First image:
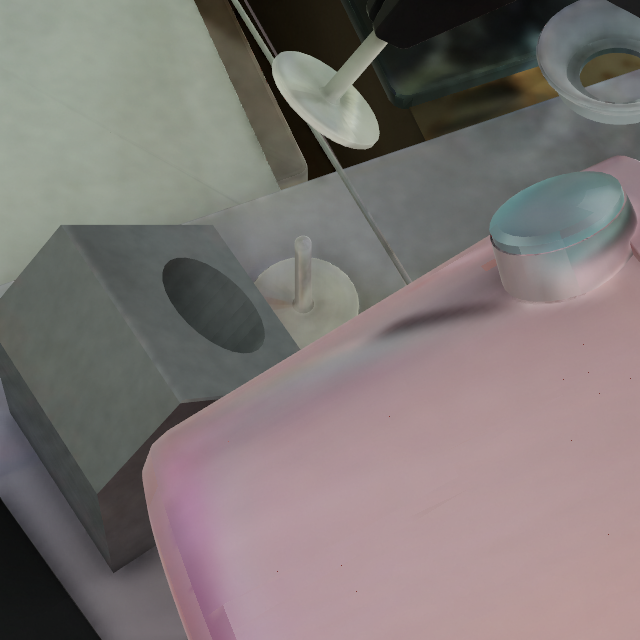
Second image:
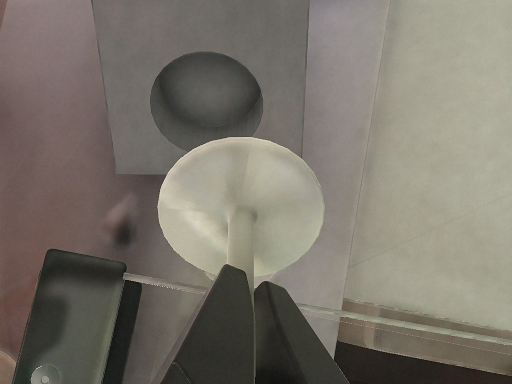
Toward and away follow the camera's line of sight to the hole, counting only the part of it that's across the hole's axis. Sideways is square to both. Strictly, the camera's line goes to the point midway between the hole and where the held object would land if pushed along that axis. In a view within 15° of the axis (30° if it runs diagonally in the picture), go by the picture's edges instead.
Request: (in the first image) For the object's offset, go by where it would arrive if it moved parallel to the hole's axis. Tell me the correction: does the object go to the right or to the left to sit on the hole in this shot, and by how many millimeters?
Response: To the right, 14 millimeters

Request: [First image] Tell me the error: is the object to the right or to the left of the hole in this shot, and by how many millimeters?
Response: To the left, 14 millimeters

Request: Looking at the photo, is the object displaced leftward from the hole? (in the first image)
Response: Yes
